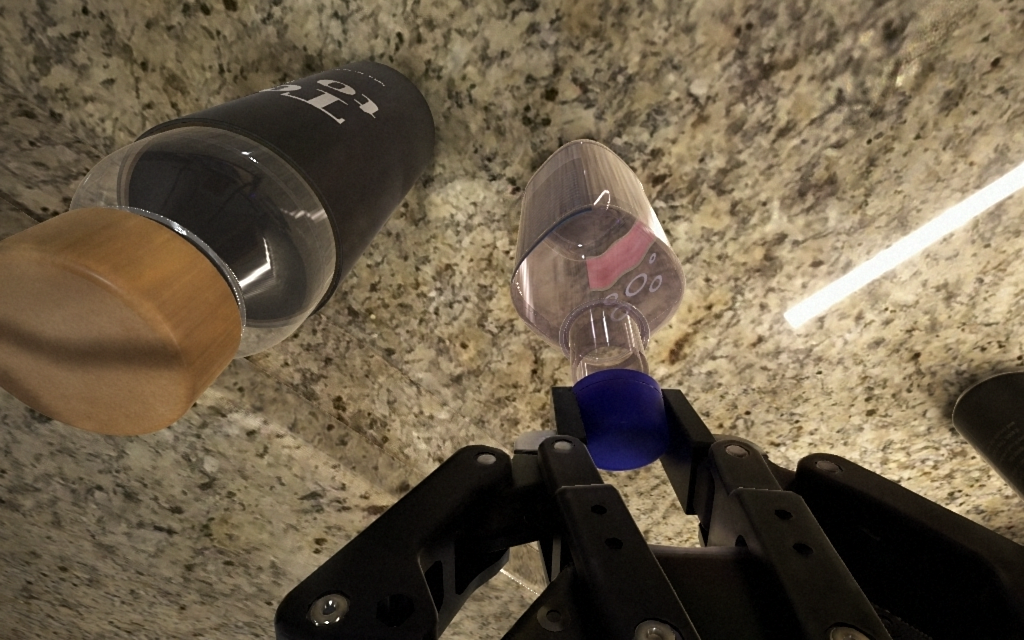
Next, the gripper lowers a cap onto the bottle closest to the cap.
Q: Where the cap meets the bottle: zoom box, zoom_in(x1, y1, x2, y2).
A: zoom_in(530, 310, 700, 480)
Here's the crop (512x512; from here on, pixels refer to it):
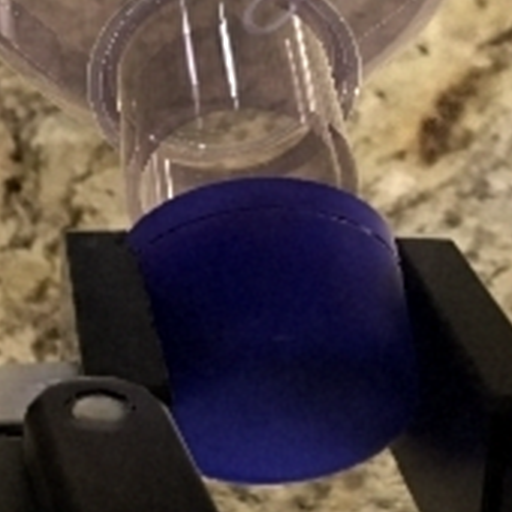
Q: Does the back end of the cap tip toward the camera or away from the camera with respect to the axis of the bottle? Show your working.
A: Leading end at (252,262)
10 mm back along its center line: (263,341)
If it were straight, that would be at (263,326)
The difference has a component of 16.7 px away from the camera
At about 7.19 px/mm, that's 16.7 / 7.19 = 2.3 mm
Its back end leans asin(2.3 / 10) = 13° that way, so its leading end points toward the camera
Answer: Away
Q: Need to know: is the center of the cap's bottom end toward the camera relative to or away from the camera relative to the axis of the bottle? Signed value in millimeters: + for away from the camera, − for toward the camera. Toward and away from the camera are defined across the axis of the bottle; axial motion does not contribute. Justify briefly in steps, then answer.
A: Leading end at (252,262), bottle at (239,190)
Gap along the axis ≈ 5.3 mm
Pushed straight on, it lands at (247,230)
Its miss has a component of 41.0 px away from the camera
Scale that way ≈ 7.11 px/mm
Offset = 41.0 / 7.11 = 5.8 mm
Answer: 5.8
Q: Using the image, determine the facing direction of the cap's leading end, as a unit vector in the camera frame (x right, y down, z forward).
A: [0.03, -0.71, 0.70]
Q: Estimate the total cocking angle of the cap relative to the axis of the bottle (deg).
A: 14
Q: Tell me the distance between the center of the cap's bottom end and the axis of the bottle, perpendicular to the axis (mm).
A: 5.8
